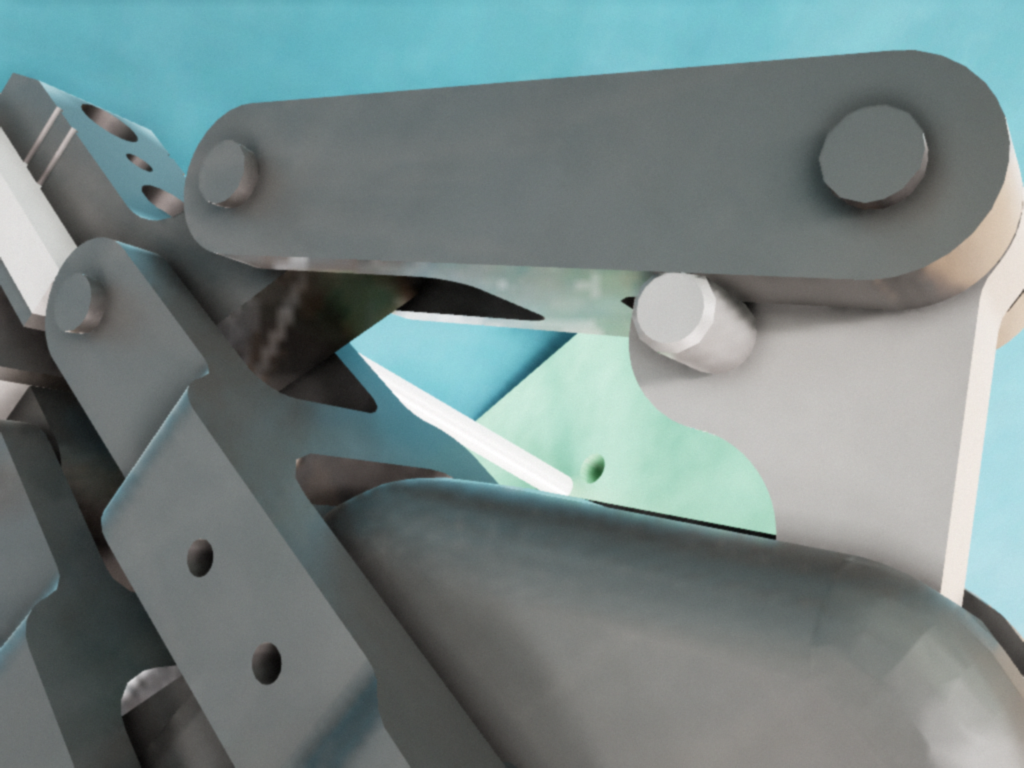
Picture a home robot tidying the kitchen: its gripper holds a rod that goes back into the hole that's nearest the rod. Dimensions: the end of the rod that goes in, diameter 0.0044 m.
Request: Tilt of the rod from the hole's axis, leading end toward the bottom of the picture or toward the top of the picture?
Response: Down
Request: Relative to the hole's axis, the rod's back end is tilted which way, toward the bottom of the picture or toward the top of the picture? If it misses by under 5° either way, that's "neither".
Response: neither
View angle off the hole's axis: 47.4°
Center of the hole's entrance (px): [592, 468]
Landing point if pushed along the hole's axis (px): [566, 490]
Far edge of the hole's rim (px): [582, 463]
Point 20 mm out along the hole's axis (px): [507, 422]
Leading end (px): [565, 489]
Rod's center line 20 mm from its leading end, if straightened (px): [480, 446]
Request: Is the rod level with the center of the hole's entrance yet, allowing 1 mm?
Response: Yes
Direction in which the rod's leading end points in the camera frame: [0.74, 0.47, 0.48]
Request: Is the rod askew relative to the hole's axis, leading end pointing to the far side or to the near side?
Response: Near side
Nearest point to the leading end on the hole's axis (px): [591, 467]
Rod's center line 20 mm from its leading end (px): [475, 436]
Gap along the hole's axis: 0.3 mm
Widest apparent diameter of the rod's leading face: 26 px
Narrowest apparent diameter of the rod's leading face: 15 px
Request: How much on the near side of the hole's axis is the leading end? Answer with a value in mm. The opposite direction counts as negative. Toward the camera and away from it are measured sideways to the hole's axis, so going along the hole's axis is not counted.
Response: -3.1
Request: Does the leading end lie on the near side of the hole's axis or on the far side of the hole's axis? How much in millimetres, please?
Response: 3.1 mm to the far side
